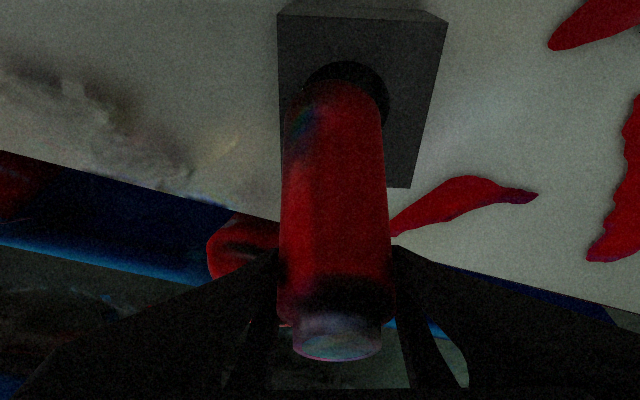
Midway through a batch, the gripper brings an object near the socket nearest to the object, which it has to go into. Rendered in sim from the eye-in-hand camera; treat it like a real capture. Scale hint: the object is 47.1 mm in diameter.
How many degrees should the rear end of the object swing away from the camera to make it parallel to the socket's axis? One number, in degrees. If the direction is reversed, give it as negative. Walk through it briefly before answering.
Leading end at [332, 120]
50 mm back along its center line: [333, 193]
If it were straight, that would be at [332, 170]
The difference has a component of 24.3 px farther from the camera
At about 2.17 px/mm, that's 24.3 / 2.17 = 11.2 mm
Its rear end leans asin(11.2 / 50) = 13° that way, so its leading end points closer to the camera
So: -13
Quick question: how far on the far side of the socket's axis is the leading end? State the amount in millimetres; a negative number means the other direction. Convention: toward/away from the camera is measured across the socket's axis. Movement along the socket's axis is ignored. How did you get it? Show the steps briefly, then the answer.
Leading end at [332, 120], socket at [343, 108]
Gap along the axis ≈ 14.0 mm
Pushed straight in, it lands at [332, 110]
Its miss has a component of 0.8 px farther from the camera
Scale that way ≈ 1.82 px/mm
Offset = 0.8 / 1.82 = 0.4 mm
So: 0.4
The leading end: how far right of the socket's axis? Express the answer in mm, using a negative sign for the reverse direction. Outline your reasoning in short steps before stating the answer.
Leading end at [332, 120], socket at [343, 108]
Gap along the axis ≈ 14.0 mm
Pushed straight in, it lands at [332, 110]
Its miss has a component of 11.6 px left
Scale that way ≈ 1.87 px/mm
Offset = 11.6 / 1.87 = 6.2 mm
So: -6.2
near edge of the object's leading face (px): [329, 78]
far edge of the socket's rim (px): [345, 150]
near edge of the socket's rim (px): [342, 60]
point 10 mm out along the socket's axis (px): [344, 115]
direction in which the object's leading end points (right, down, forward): [0.01, -0.74, 0.67]
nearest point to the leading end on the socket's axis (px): [344, 118]
